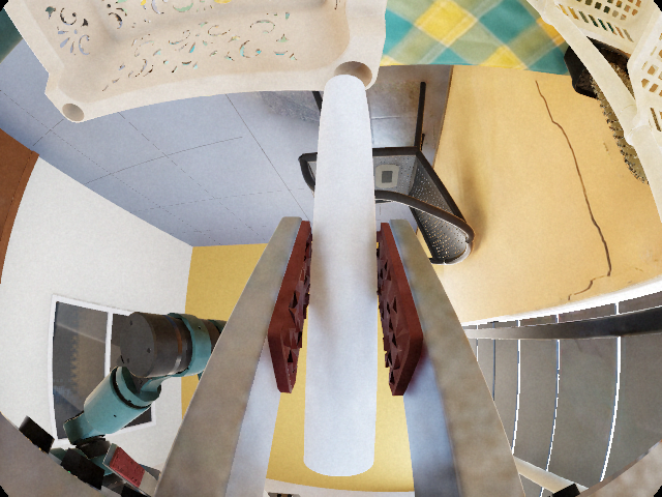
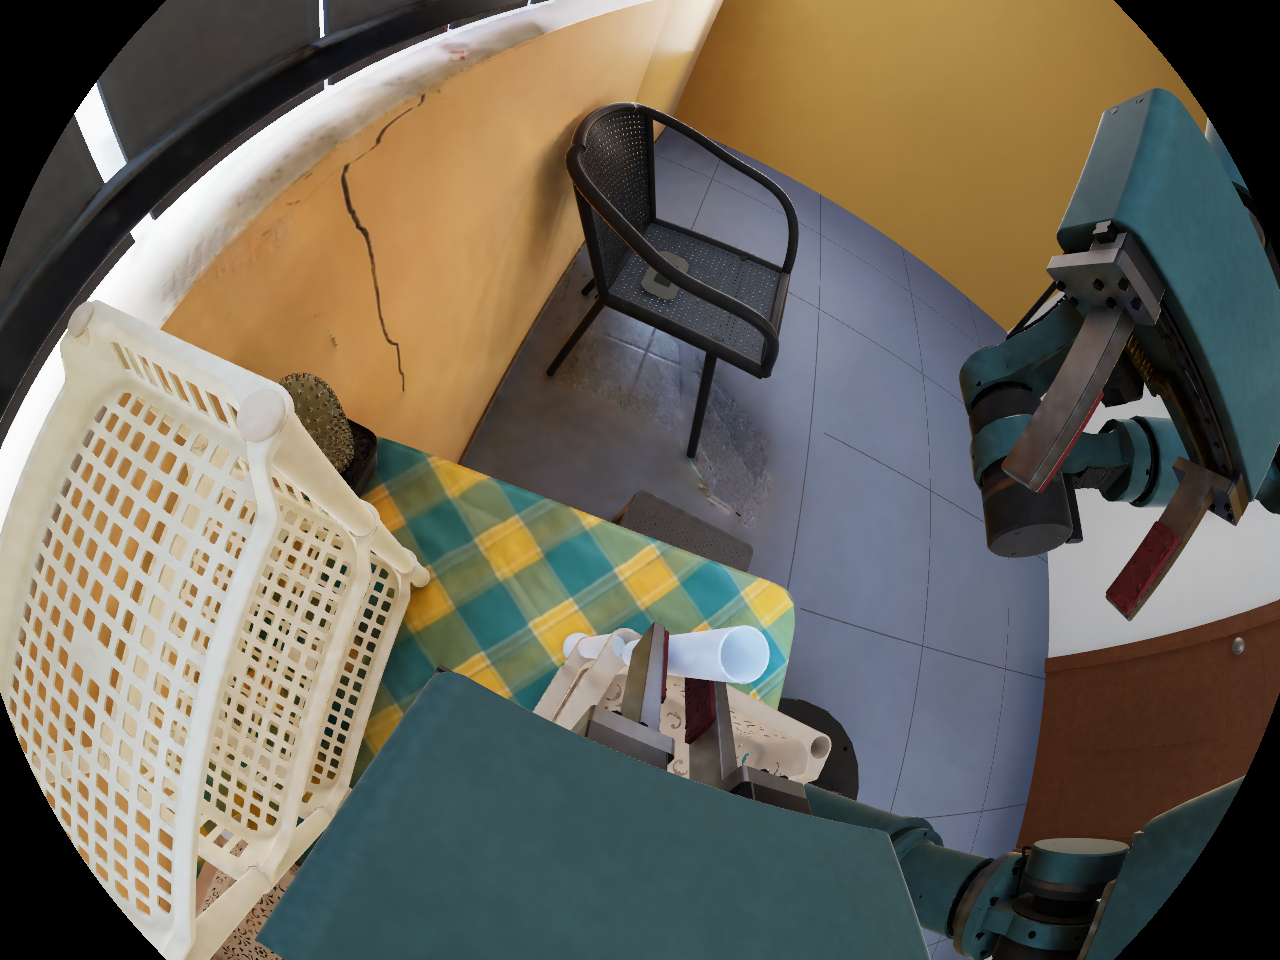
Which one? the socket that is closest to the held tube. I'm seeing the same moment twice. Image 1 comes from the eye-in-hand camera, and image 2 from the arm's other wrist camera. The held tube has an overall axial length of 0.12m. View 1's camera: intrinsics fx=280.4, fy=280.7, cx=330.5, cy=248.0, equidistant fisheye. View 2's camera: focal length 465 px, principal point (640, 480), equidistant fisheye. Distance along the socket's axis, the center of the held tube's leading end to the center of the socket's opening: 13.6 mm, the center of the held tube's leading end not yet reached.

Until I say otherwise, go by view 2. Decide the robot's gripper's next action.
Shift the held tube 1.4 mm left and 5.0 mm up in the image. Then push it straight in.
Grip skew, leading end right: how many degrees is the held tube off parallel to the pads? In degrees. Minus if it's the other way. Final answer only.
0
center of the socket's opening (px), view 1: (352, 76)
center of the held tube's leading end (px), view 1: (344, 89)
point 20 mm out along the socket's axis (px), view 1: (354, 107)
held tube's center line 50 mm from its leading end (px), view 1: (344, 206)
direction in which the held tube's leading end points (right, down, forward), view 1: [0.03, -0.95, 0.30]
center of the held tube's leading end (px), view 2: (635, 654)
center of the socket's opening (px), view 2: (626, 645)
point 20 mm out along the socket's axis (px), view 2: (636, 645)
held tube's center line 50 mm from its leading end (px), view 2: (666, 655)
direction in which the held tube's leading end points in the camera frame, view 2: [-0.28, 0.34, 0.90]
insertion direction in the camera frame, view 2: [-0.28, 0.35, 0.90]
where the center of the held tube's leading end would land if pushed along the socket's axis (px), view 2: (628, 654)
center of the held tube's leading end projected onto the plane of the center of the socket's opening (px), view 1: (344, 69)
